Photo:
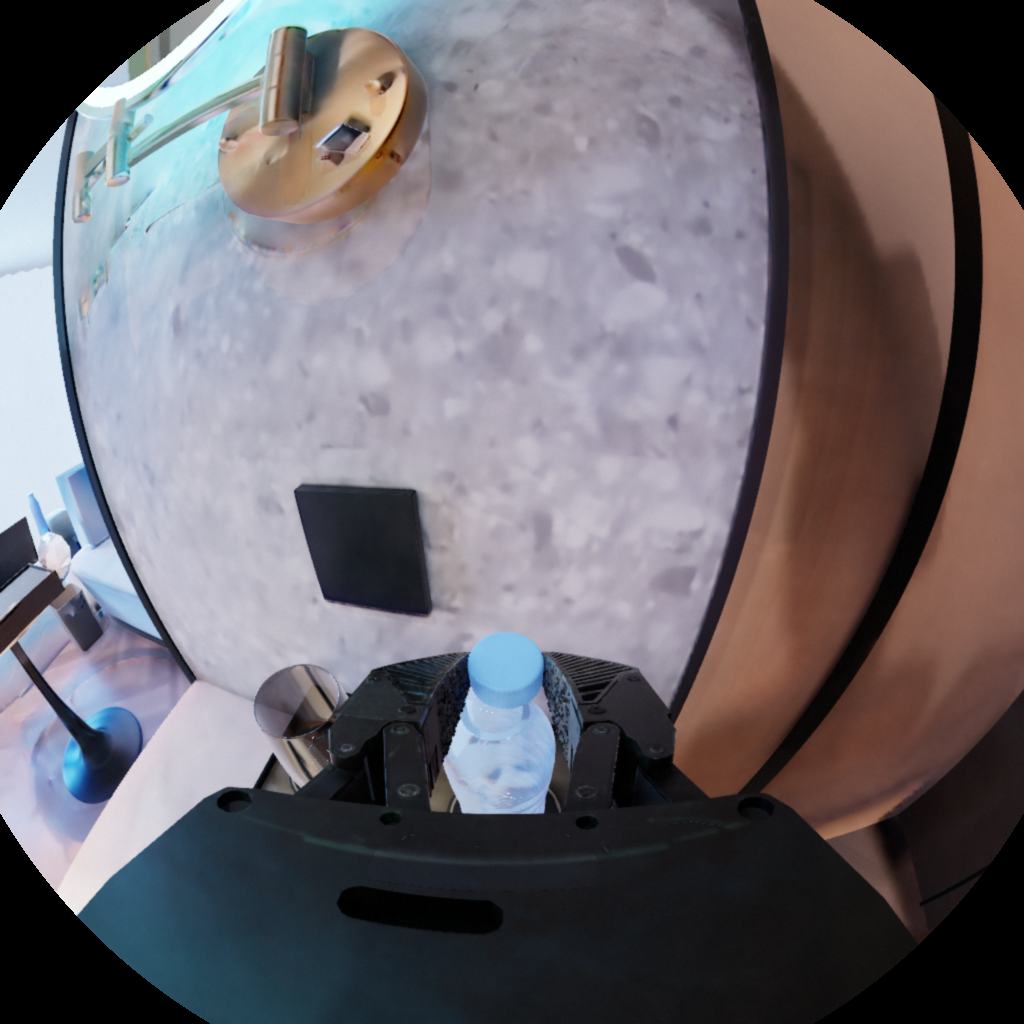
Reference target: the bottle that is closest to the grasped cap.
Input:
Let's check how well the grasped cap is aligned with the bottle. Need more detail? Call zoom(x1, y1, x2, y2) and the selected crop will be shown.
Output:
zoom(440, 630, 570, 760)
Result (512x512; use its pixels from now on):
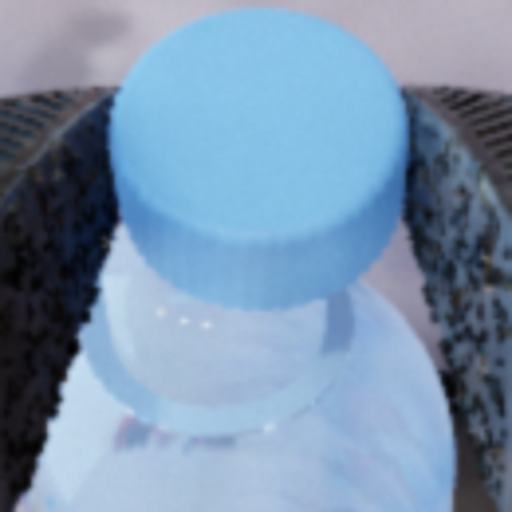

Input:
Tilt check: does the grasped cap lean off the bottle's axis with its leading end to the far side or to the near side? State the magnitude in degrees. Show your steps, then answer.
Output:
Leading end at (261, 189)
10 mm back along its center line: (258, 138)
If it were straight, that would be at (259, 129)
The difference has a component of 8.1 px to the near side
At about 7.23 px/mm, that's 8.1 / 7.23 = 1.1 mm
Its tail end leans asin(1.1 / 10) = 6° that way, so its leading end points to the far side
Answer: far side, 6 degrees
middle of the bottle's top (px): (213, 269)
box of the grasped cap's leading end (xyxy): [119, 78, 404, 312]
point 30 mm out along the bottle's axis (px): (201, 95)
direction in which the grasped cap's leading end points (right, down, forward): [0.02, 0.83, 0.56]
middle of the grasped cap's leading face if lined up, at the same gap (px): (207, 191)
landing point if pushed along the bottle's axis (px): (264, 268)
